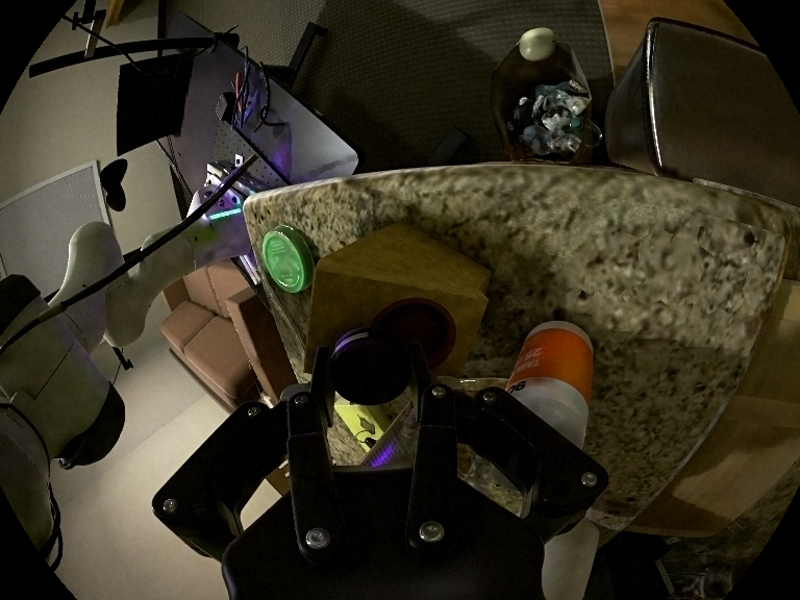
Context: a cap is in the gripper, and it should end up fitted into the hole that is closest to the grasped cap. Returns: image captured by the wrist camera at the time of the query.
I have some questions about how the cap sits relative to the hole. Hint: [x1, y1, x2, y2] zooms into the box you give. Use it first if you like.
[240, 200, 510, 470]
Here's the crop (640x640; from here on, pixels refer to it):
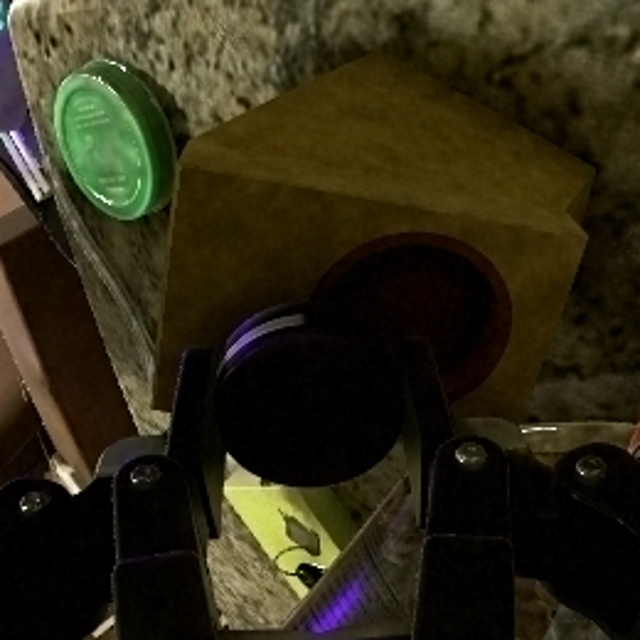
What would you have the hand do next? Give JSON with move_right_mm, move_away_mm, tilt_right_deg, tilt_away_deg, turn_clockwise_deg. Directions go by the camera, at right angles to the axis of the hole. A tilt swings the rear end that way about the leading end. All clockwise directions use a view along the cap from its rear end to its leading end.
{"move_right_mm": 24.1, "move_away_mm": -4.5, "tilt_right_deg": 0, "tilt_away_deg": 0, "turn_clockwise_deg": 0}
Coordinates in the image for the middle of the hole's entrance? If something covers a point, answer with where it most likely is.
(409, 330)
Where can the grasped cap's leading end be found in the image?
(307, 379)
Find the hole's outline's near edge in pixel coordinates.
(399, 245)
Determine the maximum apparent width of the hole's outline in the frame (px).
186 px
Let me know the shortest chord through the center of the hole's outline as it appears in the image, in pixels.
158 px
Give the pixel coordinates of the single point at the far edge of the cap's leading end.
(322, 448)
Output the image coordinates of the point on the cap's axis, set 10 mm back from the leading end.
(309, 406)
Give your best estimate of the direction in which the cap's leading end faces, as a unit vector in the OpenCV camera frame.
[-0.11, -0.39, 0.91]
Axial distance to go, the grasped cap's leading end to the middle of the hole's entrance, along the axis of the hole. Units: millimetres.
6.3 mm
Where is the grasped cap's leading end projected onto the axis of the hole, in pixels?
(413, 345)
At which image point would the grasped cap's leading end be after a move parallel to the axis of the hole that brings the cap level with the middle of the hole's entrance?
(307, 364)
